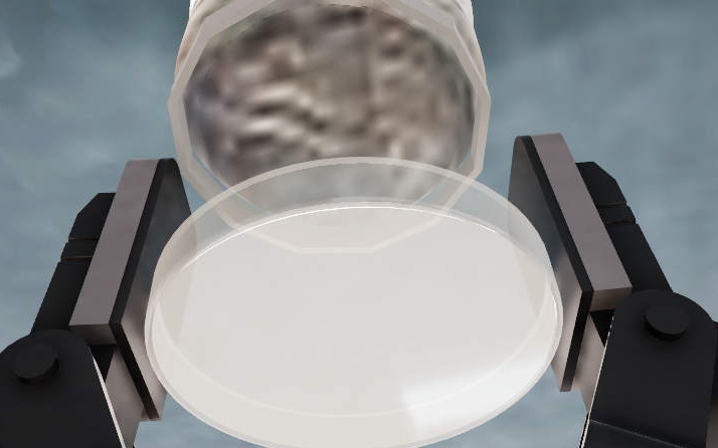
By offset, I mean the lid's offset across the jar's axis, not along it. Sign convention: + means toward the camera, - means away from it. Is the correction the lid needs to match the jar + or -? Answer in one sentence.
The correction is +.

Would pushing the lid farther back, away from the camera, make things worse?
Yes

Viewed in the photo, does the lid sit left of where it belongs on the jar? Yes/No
No

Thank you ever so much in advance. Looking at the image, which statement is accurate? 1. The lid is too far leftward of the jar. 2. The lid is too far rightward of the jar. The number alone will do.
2

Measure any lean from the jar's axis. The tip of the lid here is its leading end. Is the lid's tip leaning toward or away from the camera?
It's leaning toward the camera.

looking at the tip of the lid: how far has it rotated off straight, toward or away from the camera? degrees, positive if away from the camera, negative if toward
-4°
